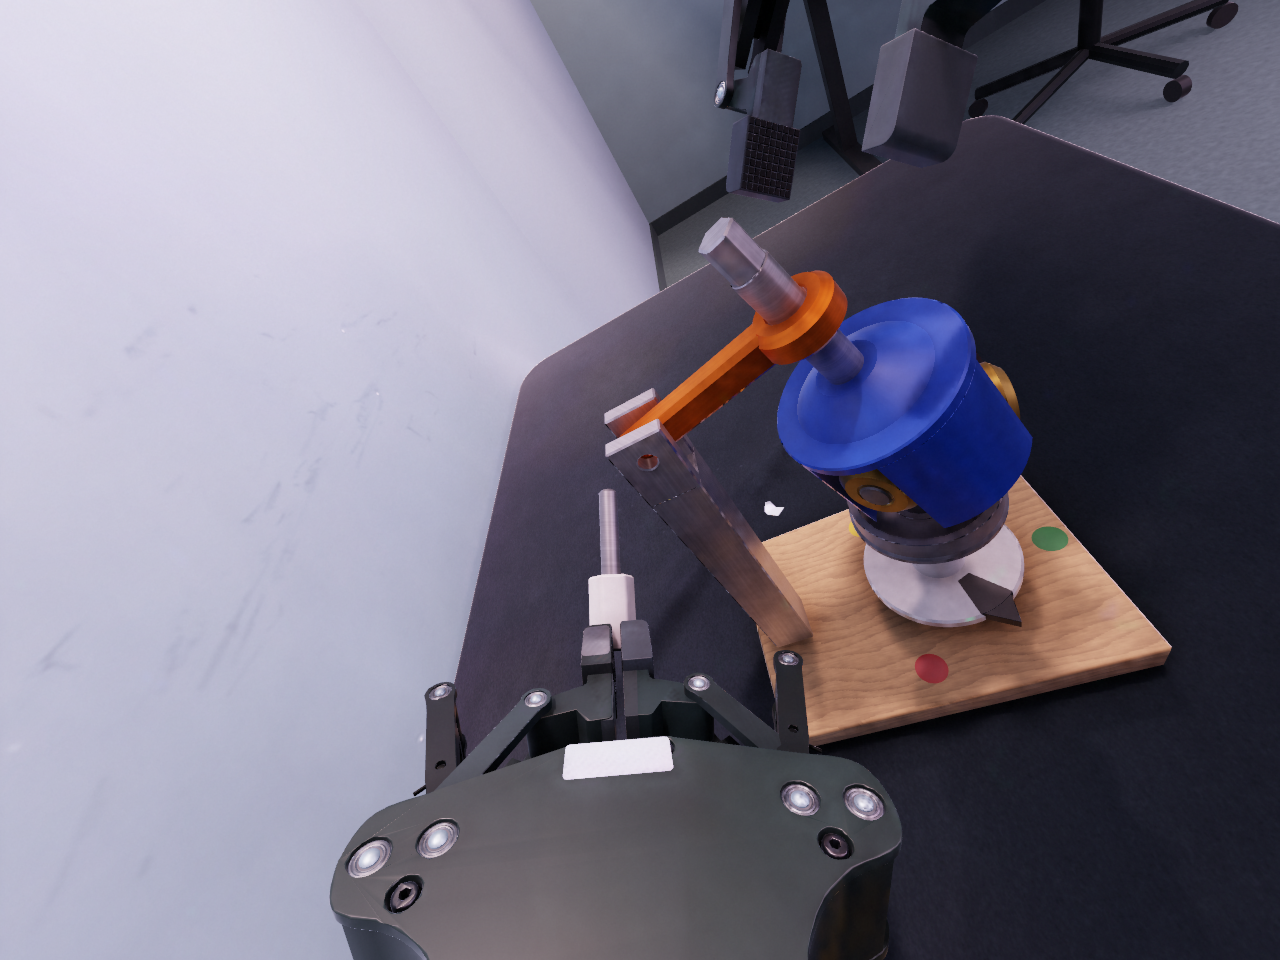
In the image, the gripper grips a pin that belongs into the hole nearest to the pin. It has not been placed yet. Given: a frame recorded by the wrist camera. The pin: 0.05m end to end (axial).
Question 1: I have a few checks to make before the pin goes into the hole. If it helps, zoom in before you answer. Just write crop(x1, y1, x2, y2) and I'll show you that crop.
crop(490, 420, 670, 600)
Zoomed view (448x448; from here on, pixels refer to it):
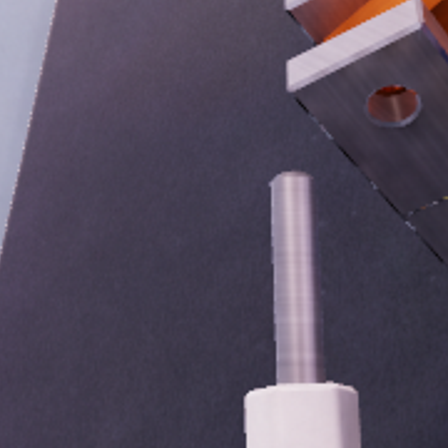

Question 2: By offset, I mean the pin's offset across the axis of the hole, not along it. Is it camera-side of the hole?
No.

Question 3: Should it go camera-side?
Yes.

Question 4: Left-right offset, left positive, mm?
14 mm

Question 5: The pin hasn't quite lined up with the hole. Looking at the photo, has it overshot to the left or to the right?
It has overshot to the left.

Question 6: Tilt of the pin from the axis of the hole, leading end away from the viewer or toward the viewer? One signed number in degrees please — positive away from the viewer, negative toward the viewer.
-27

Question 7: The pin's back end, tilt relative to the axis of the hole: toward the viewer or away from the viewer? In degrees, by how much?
Away, 27°
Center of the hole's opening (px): (392, 105)
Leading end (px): (293, 175)
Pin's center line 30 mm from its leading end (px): (302, 405)
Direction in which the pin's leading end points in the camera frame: [-0.06, -0.95, 0.30]
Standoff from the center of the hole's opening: 3 mm
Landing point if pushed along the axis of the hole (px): (292, 159)
